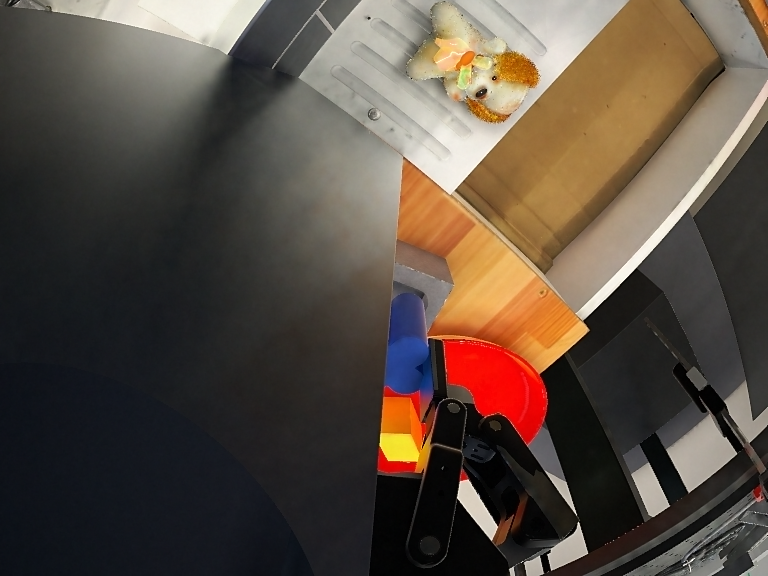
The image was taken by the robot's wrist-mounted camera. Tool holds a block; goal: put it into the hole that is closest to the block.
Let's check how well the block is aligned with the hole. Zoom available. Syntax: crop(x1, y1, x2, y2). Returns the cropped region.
crop(310, 250, 470, 410)
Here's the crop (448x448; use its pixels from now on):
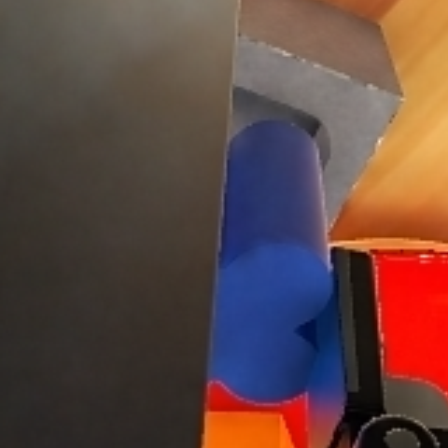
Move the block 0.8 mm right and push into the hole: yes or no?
No. Roll the block 21 degrees clockwise, as seen from its rear end. Then make that move, and slide it straight in.
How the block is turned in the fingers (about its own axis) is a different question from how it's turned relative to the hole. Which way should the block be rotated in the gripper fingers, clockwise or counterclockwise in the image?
Clockwise
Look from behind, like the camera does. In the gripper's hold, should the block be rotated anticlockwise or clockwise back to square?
It should be rotated clockwise by 8 degrees.
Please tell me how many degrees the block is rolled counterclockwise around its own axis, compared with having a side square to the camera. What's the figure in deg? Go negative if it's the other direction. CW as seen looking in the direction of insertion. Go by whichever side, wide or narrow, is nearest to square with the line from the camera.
-1
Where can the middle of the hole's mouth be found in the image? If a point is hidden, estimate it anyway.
(228, 168)
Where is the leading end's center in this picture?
(224, 196)
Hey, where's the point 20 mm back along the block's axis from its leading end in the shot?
(221, 258)
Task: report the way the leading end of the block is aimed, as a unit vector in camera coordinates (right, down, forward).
[0.03, -0.48, 0.87]
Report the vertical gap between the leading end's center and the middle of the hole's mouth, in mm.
11.1
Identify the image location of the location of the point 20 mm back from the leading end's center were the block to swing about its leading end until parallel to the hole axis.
(223, 256)
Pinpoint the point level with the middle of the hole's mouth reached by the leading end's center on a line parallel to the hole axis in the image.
(224, 166)
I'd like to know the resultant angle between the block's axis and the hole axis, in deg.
1
